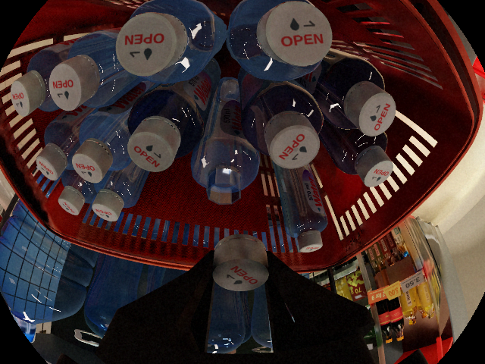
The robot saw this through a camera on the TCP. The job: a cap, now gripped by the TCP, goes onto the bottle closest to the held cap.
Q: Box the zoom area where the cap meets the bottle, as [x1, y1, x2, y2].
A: [160, 150, 310, 300]
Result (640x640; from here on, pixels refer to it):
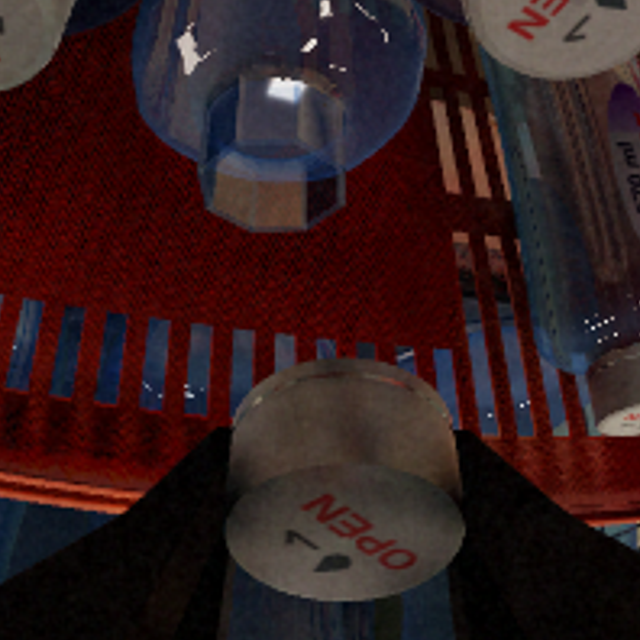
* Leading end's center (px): (342, 437)
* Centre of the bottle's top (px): (272, 188)
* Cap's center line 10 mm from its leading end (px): (343, 489)
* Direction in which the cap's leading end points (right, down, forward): [-0.03, -0.41, 0.91]
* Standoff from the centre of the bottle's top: 44 mm
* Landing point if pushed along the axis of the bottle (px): (333, 205)

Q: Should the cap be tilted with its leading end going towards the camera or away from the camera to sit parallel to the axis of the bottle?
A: Towards

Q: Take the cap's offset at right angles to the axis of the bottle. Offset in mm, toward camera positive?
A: -5 mm

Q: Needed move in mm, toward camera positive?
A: 5 mm
